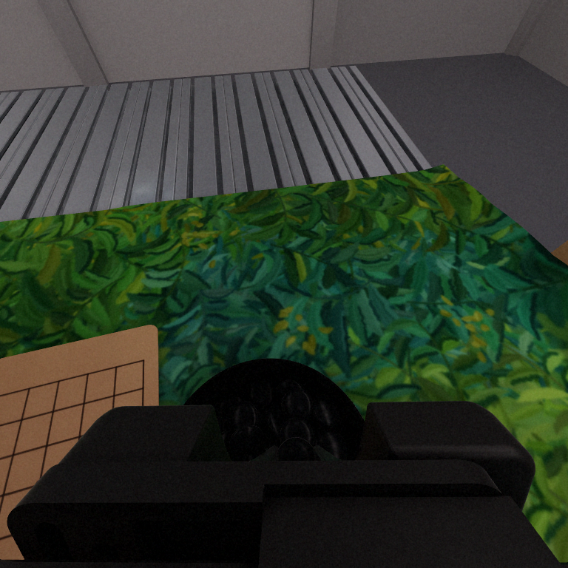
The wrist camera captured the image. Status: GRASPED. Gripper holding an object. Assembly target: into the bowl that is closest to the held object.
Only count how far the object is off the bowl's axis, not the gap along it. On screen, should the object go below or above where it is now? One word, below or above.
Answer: below
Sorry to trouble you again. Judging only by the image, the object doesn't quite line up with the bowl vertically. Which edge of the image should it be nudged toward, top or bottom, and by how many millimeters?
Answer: Bottom, 6 mm
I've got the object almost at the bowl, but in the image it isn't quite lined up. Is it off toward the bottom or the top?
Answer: top
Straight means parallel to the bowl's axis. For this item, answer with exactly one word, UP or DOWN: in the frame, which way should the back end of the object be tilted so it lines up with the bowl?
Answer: DOWN
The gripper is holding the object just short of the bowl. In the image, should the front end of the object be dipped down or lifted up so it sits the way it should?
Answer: up
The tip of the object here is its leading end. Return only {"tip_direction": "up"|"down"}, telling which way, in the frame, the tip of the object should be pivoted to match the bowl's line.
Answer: {"tip_direction": "up"}
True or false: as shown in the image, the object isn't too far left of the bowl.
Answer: True
